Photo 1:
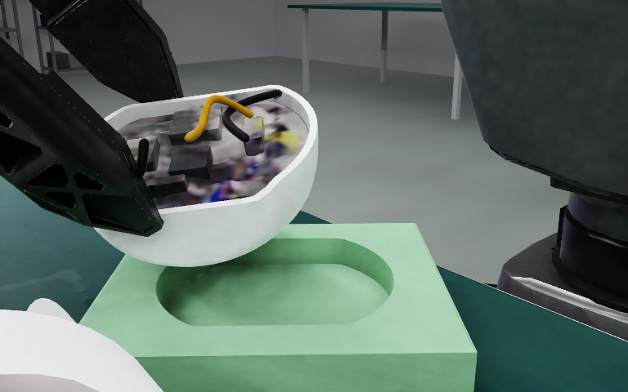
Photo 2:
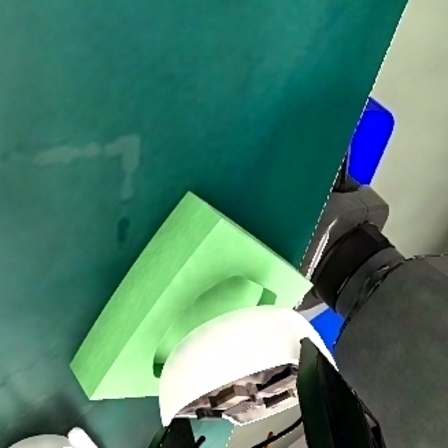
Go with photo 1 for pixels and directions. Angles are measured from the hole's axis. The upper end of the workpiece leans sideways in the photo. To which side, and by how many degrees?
Left, 9.3°
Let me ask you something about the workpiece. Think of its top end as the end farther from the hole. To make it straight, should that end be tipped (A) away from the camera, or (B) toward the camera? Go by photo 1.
A
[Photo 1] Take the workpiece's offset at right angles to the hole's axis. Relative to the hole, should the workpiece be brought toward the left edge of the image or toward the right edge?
It should be brought toward the right edge.
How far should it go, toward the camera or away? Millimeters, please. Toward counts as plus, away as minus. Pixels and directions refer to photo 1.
+13.4 mm
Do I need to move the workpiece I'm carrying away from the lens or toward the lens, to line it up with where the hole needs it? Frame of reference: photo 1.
I need to move it toward the lens.
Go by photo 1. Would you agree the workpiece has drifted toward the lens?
No
